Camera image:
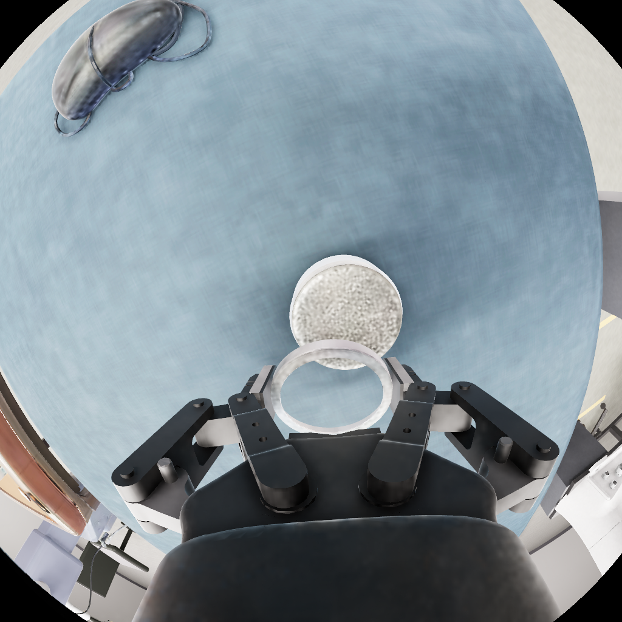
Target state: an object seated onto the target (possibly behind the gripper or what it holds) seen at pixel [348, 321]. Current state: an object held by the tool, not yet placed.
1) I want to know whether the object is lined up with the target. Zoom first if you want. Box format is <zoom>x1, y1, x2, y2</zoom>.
<zoom>220, 190, 530, 500</zoom>
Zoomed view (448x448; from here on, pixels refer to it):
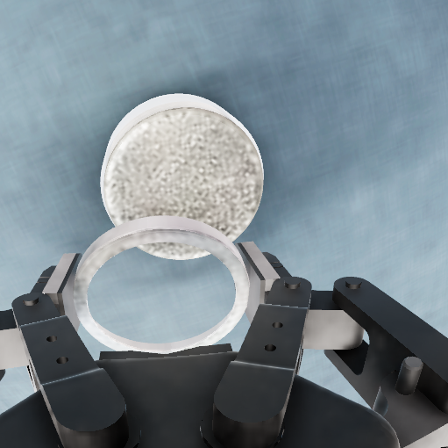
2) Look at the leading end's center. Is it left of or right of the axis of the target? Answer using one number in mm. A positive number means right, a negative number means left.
-14.5
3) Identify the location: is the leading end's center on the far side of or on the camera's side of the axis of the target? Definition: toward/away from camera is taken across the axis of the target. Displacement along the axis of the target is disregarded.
far side
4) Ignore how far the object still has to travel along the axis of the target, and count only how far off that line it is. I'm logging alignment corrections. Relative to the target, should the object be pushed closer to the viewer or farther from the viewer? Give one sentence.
It should be pushed closer to the viewer.
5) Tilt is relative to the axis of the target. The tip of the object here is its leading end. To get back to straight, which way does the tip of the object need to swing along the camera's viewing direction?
Away from the camera
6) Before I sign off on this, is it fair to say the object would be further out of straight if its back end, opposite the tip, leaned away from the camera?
Yes
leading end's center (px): (161, 289)
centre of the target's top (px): (185, 190)
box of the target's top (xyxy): [104, 109, 264, 260]
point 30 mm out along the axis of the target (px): (198, 230)
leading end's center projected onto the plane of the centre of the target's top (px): (160, 279)
